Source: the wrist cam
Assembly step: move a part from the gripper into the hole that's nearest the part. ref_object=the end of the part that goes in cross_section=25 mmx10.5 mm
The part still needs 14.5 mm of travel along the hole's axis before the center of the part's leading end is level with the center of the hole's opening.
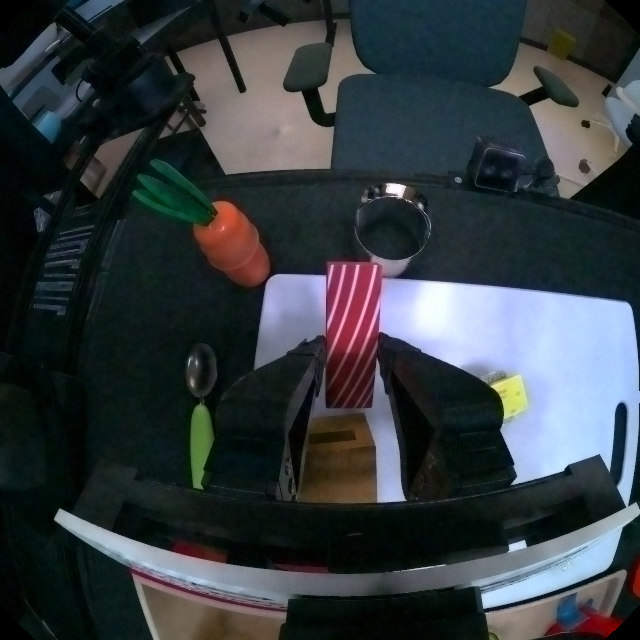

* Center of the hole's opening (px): (330, 437)
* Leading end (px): (348, 403)
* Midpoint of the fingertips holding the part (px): (351, 337)
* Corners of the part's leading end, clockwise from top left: (324, 399), (368, 397), (372, 408), (325, 409)
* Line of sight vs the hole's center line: 61°
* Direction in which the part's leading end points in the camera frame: [0.00, 0.95, 0.32]
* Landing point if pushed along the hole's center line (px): (349, 427)
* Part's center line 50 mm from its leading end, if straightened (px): (339, 312)

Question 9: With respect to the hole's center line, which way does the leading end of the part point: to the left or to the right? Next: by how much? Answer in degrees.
Left, 6°

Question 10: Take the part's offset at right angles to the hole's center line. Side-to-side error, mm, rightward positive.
11.3 mm

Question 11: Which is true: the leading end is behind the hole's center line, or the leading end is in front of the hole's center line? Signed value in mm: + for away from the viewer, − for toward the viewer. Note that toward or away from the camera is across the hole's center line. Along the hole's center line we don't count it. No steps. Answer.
+9.9

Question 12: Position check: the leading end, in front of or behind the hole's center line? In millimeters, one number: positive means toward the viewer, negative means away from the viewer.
-9.9

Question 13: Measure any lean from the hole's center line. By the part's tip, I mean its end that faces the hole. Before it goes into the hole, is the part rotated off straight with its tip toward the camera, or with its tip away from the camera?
It's rotated with its tip away from the camera.
